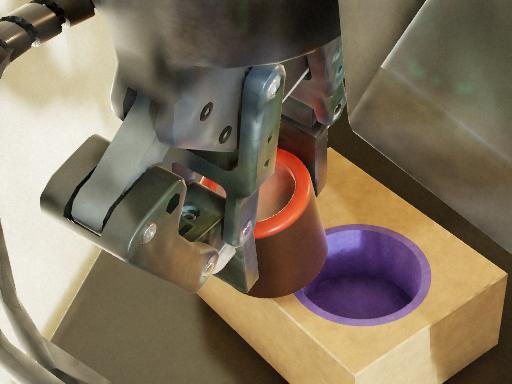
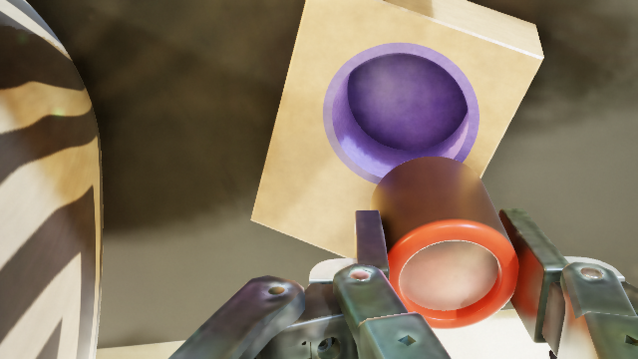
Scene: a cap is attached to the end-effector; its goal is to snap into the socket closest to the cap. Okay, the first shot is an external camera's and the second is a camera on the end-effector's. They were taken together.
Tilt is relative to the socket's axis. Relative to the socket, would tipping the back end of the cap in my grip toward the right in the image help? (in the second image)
No
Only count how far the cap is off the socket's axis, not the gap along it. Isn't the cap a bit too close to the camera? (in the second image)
No
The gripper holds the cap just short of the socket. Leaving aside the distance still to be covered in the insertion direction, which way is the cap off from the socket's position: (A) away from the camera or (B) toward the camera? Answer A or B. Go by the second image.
A
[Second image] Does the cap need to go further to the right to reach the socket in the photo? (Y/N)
N
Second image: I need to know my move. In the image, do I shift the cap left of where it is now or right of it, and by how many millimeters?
Left of it, 16 mm
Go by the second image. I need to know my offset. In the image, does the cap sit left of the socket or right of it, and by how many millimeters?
Right of it, 16 mm
